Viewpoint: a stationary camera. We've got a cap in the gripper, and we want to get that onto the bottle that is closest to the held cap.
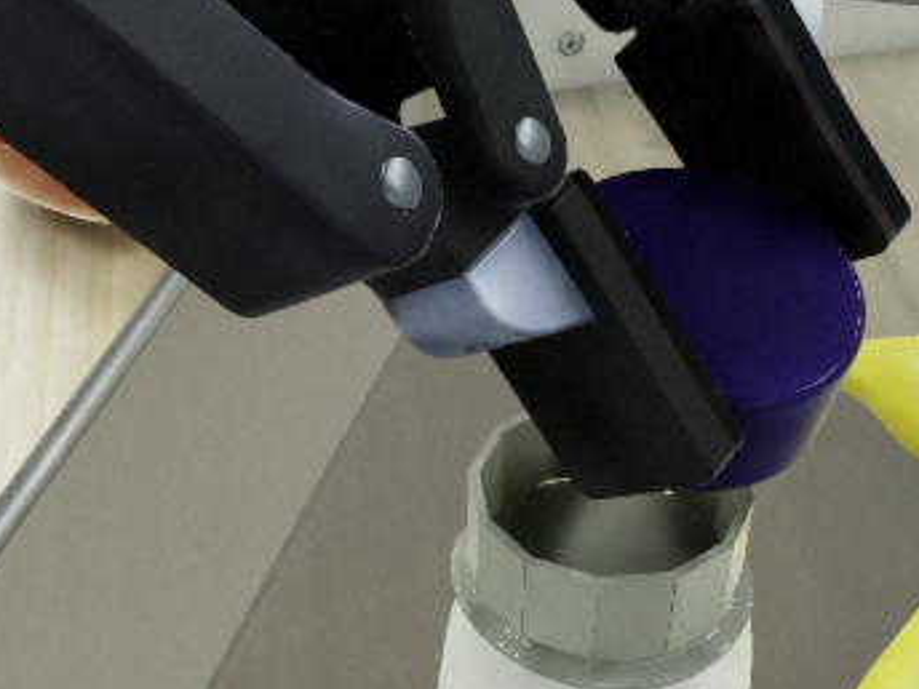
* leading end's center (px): (664, 367)
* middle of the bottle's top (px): (609, 483)
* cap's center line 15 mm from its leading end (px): (698, 291)
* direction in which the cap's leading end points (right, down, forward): [-0.07, 0.57, 0.82]
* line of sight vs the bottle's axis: 47°
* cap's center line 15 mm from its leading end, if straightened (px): (675, 275)
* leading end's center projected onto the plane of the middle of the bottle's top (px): (658, 416)
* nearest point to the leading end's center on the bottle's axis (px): (614, 433)
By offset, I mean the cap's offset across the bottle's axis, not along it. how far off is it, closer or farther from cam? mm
farther, 14.1 mm
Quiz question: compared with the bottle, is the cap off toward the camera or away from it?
Away from it
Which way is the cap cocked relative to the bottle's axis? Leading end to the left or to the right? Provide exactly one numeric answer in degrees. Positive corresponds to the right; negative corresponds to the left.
-11
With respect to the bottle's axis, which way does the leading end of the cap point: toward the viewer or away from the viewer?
away
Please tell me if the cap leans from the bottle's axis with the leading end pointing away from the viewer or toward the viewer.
away
